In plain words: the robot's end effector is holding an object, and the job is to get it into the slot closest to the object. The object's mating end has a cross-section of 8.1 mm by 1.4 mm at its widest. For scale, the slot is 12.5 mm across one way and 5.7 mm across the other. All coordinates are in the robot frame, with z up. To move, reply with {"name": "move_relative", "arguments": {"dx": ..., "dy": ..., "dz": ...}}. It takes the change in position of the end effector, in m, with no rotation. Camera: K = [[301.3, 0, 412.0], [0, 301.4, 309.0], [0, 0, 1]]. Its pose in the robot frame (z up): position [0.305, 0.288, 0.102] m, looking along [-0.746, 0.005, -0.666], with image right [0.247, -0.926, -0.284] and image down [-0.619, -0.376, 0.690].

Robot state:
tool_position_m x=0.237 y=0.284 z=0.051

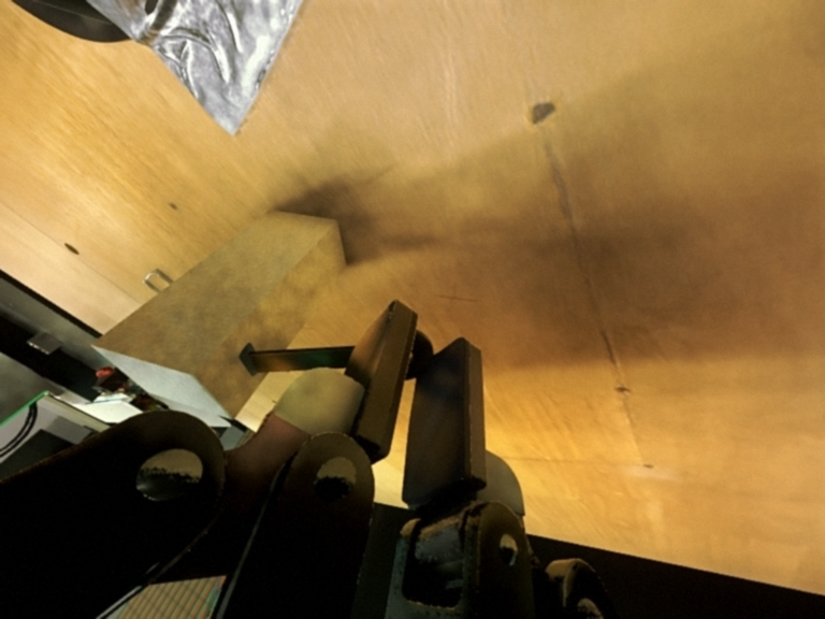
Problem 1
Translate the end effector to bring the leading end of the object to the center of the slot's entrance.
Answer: {"name": "move_relative", "arguments": {"dx": -0.002, "dy": 0.001, "dz": -0.002}}
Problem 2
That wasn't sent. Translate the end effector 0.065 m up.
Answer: {"name": "move_relative", "arguments": {"dx": 0.000, "dy": 0.000, "dz": 0.065}}
